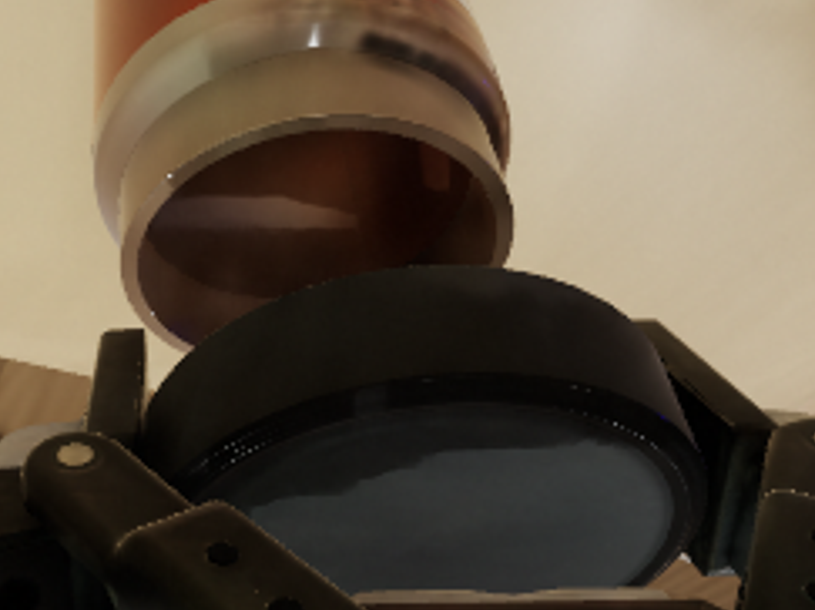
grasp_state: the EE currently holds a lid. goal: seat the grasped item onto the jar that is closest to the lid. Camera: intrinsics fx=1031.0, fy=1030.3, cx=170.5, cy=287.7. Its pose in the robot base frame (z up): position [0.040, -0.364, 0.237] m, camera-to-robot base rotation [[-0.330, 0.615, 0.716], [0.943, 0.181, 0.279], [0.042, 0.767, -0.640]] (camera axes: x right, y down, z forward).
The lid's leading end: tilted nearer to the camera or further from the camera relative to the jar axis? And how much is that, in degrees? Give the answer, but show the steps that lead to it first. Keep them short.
If it were straight, the lid would be seen about 60° from end-on
It's seen about 56° from end-on
Its rear end leans 60 - 56 = 4° nearer to the camera, so its leading end points further from the camera
Answer: 4° further
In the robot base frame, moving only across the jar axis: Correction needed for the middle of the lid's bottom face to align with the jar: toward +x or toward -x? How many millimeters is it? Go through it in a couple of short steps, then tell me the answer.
Move to the right ≈ -6.7 mm, along [-0.55, 0.84, 0.00]
Move further from the camera ≈ 1.0 mm, along [0.84, 0.55, 0.00]
x: -6.7 × -0.55 + 1.0 × 0.84 = 4.5 mm
Answer: 4.5 mm +x
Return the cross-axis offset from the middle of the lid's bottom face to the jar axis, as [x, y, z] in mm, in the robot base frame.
[4.6, -5.1, 0.0]
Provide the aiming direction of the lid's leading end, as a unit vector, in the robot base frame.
[0.05, 0.04, -1.00]
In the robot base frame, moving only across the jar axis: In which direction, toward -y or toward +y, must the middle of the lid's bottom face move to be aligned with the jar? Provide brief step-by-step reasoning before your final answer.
Move to the right ≈ -6.7 mm, along [-0.55, 0.84, 0.00]
Move further from the camera ≈ 1.0 mm, along [0.84, 0.55, 0.00]
y: -6.7 × 0.84 + 1.0 × 0.55 = -5.1 mm
Answer: -y
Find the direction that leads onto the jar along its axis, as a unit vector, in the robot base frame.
[0.00, 0.00, -1.00]
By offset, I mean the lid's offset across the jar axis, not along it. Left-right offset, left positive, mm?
-6.7 mm
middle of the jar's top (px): [315, 264]
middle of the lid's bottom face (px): [395, 444]
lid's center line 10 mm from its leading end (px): [407, 504]
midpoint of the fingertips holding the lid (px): [364, 356]
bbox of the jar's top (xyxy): [123, 113, 515, 377]
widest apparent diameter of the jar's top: 400 px
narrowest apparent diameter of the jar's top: 257 px
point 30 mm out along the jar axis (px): [342, 414]
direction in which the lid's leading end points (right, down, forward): [-0.02, -0.72, 0.69]
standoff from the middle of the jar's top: 37.0 mm
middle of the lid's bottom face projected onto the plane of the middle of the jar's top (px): [354, 253]
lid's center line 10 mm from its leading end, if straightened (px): [408, 507]
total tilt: 4°
